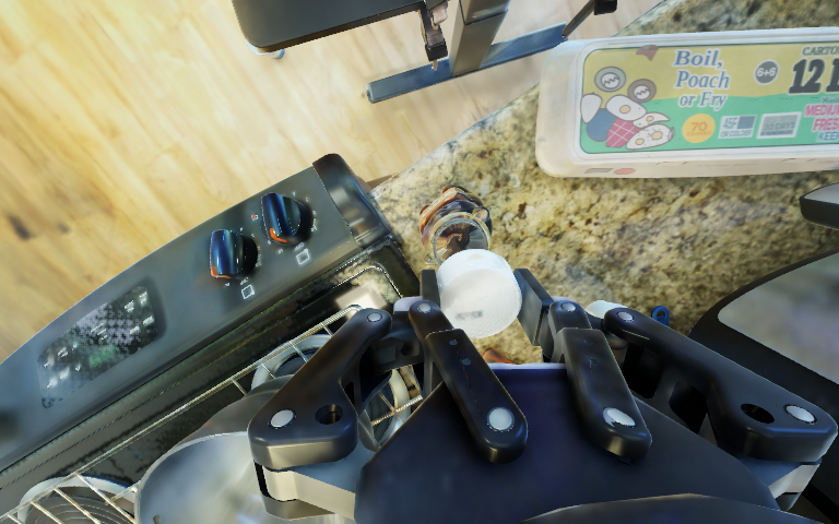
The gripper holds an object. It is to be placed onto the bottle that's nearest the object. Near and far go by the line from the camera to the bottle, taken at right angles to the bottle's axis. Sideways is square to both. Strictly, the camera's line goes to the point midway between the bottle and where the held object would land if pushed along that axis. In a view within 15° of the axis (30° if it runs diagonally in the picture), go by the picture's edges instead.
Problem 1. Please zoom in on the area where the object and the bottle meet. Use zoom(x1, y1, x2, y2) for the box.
zoom(400, 200, 540, 340)
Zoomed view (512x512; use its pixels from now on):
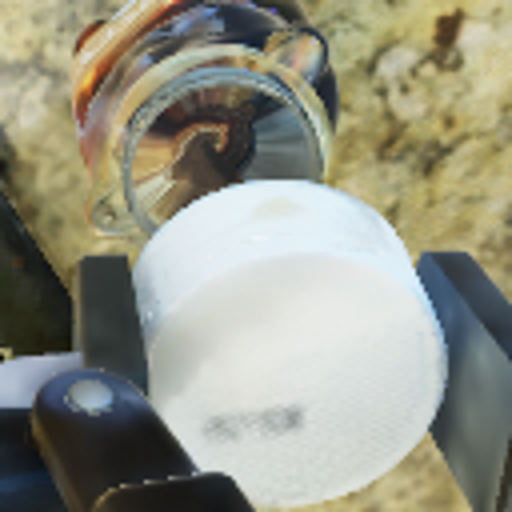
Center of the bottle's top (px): (224, 178)
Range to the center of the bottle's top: 20.7 cm
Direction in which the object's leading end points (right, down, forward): [-0.02, -0.46, 0.89]
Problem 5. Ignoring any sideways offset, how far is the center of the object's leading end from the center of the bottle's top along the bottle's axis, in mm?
Unclear at this size: about 20 to 42 mm. A closer look would settle it.
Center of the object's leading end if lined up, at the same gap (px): (249, 246)
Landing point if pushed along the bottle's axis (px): (240, 231)
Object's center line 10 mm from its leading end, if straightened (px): (277, 336)
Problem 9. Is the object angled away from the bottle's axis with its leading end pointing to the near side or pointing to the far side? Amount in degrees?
11° to the near side
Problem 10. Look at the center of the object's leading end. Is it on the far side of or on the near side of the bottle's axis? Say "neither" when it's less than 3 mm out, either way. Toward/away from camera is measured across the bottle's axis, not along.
Far side
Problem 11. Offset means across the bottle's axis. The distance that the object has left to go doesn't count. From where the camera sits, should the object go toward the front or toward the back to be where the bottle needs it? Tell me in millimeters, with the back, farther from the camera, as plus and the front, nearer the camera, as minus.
-10 mm
